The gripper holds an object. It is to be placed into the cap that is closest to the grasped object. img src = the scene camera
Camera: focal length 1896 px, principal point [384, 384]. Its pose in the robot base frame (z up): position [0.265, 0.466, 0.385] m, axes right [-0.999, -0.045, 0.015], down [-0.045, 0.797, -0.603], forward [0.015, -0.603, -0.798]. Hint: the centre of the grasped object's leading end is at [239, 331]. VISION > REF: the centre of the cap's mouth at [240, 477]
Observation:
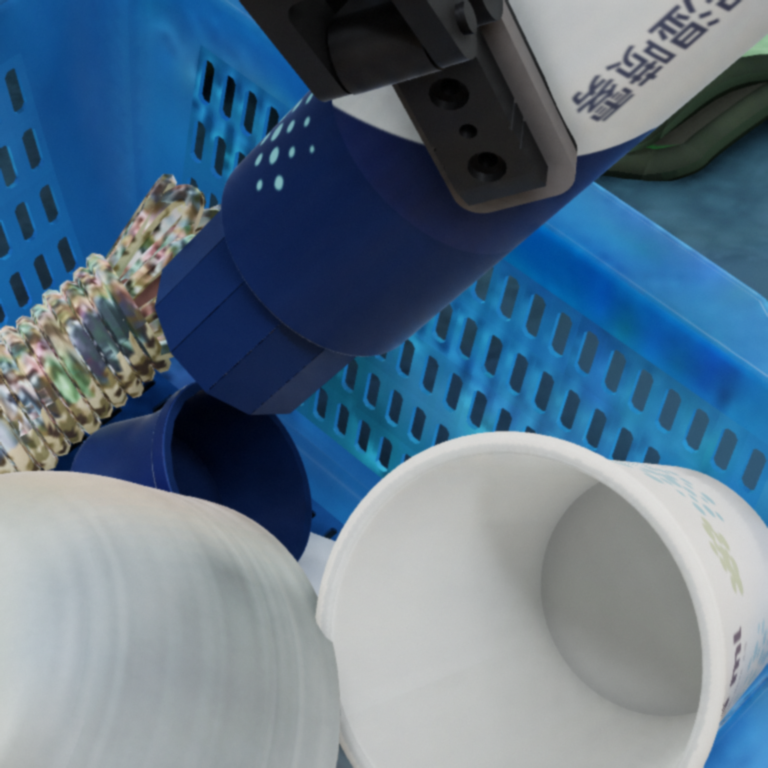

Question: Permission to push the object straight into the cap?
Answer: Not yet. Swing the object's tail end 12.0° down in the image and 6.8° away from the camera, pivoting on its leading end. Move the object 29 mm down in the image and 10 mm away from the camera. Then slide it straight in.
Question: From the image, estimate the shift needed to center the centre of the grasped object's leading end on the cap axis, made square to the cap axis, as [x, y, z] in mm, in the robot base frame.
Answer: [-18.4, 12.4, -21.4]
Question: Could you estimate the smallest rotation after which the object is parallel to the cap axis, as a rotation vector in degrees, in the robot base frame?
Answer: [-3, -13, -2]
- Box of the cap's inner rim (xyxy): [171, 387, 305, 568]
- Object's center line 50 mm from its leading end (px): [377, 200]
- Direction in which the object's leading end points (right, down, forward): [-0.59, 0.49, 0.64]
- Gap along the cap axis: 25 mm
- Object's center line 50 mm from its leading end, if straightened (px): [419, 240]
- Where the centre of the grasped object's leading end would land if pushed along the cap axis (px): [157, 372]
